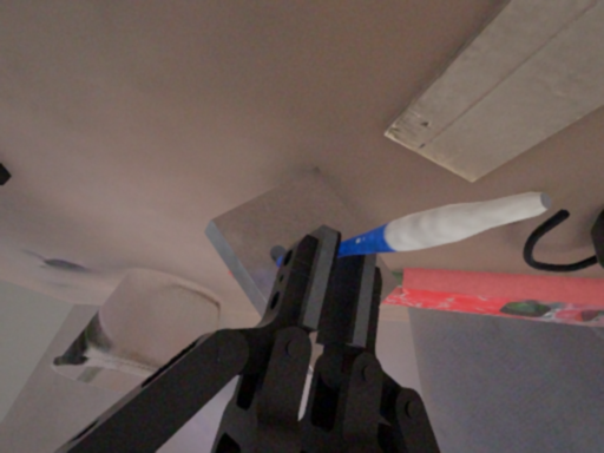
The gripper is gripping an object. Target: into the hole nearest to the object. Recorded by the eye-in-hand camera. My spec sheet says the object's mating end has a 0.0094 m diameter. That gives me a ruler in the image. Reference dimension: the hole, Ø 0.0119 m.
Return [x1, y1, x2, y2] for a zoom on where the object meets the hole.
[200, 200, 320, 320]
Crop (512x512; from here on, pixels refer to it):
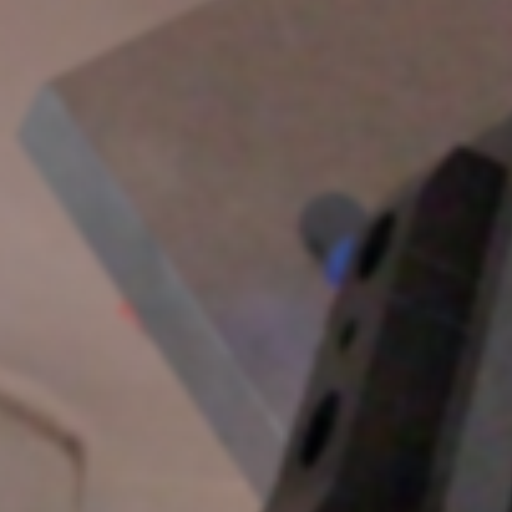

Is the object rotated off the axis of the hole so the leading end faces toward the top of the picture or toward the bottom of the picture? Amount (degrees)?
Hard to tell from this view: probably between 34.0 degrees up and 3.0 degrees up. A closer look or another angle would help.

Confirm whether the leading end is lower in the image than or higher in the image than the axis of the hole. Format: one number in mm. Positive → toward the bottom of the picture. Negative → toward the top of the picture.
7.9

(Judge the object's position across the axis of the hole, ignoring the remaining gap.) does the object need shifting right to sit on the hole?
yes

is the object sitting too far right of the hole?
no

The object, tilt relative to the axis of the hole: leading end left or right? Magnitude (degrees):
Can't tell exactly from this view: somewhere between 14.0 degrees left and 17.0 degrees right. I'd look again from closer, or from another side.
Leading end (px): [328, 274]
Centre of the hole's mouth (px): [336, 230]
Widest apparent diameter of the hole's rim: 80 px
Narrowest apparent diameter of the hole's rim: 71 px
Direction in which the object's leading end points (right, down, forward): [-0.39, 0.18, 0.90]
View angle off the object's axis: 18.5 degrees
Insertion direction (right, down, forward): [-0.45, 0.35, 0.82]
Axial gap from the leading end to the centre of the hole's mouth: 3.2 mm
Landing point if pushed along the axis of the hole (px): [320, 279]
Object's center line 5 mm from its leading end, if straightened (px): [341, 265]
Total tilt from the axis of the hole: 11.4 degrees
